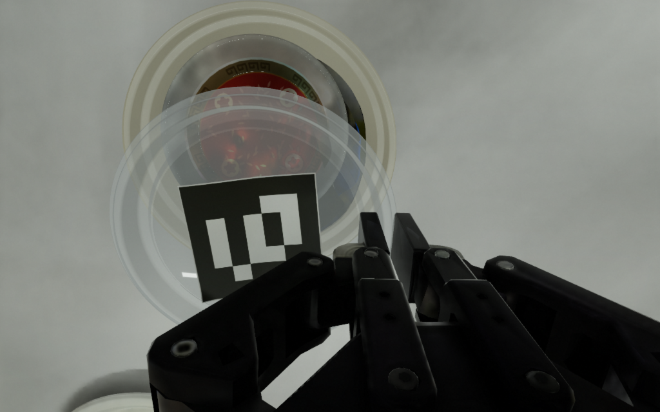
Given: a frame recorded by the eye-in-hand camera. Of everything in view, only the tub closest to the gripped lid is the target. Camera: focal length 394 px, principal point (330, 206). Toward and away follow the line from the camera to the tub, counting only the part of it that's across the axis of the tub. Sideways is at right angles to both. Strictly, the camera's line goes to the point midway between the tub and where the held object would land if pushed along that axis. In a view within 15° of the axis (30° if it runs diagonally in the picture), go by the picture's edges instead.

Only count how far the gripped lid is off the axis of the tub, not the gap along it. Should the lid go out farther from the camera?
No

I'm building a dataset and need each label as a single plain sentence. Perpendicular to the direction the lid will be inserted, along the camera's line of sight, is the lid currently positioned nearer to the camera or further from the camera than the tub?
It is positioned further from the camera.

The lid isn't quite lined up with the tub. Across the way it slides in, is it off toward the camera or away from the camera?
away
